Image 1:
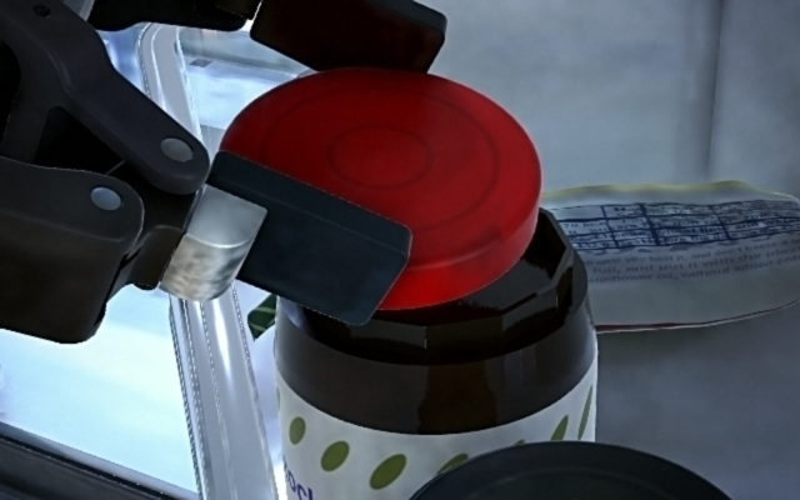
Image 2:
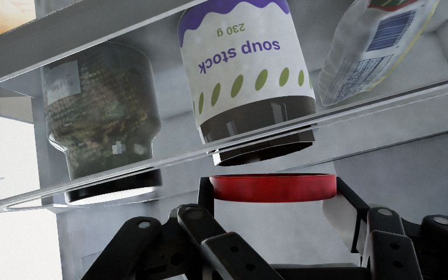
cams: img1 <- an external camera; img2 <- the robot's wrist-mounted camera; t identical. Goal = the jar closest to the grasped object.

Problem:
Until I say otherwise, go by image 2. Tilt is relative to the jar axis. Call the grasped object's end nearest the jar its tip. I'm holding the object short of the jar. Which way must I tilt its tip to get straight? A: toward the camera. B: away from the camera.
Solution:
B

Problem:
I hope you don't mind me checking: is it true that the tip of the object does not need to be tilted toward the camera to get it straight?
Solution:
Yes

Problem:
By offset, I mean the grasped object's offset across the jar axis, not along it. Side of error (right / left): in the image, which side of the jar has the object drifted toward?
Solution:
Right

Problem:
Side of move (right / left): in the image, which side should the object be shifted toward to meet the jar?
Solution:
Left

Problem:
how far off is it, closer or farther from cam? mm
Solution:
closer, 10.4 mm

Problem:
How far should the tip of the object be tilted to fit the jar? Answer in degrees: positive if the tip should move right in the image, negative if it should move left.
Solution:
-11°

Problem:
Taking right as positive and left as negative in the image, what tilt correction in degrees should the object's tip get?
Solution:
-11°

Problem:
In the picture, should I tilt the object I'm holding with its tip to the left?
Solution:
Yes
